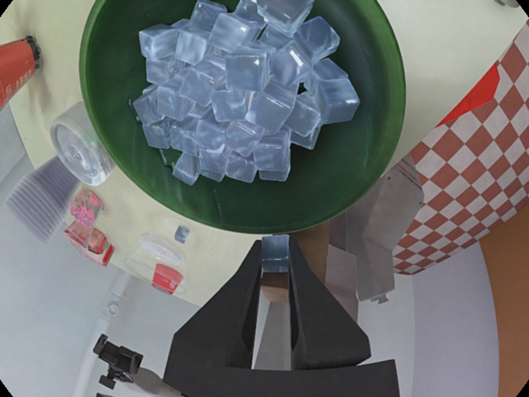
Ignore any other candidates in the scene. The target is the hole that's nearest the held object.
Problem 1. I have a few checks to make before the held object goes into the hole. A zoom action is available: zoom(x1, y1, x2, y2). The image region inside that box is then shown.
zoom(230, 220, 330, 320)
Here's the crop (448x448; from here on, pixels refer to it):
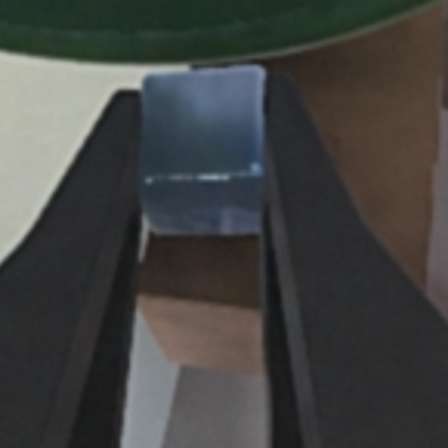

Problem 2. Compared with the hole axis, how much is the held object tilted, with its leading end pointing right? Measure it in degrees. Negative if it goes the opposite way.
+1.7

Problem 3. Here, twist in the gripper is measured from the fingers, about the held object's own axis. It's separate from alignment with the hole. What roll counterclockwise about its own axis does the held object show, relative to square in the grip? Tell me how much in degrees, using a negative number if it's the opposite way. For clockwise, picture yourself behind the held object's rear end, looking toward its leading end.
-0.8

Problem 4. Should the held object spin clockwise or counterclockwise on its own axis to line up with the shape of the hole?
Clockwise

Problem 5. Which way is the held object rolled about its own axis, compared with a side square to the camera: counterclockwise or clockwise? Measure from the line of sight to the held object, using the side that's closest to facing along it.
Clockwise

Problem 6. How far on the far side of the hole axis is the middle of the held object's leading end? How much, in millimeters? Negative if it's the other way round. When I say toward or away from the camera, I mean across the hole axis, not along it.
-2.8
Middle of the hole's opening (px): (274, 182)
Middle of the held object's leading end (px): (218, 181)
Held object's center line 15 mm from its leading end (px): (202, 131)
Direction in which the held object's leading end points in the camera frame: [0.20, 0.67, 0.72]
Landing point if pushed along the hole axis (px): (225, 209)
